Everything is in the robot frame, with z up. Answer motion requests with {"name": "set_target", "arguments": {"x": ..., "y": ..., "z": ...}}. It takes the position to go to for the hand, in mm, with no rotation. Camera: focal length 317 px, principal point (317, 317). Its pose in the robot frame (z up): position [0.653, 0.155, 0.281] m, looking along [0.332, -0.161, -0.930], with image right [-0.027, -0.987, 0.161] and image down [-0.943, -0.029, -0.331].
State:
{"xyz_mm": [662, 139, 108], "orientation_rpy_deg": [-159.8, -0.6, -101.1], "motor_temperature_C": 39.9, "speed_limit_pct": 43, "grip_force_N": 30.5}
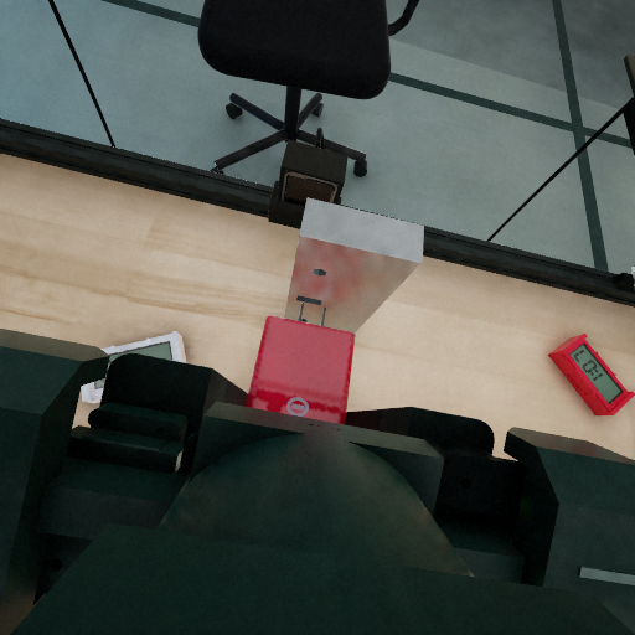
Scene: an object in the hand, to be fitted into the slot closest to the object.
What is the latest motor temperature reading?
39.9 C
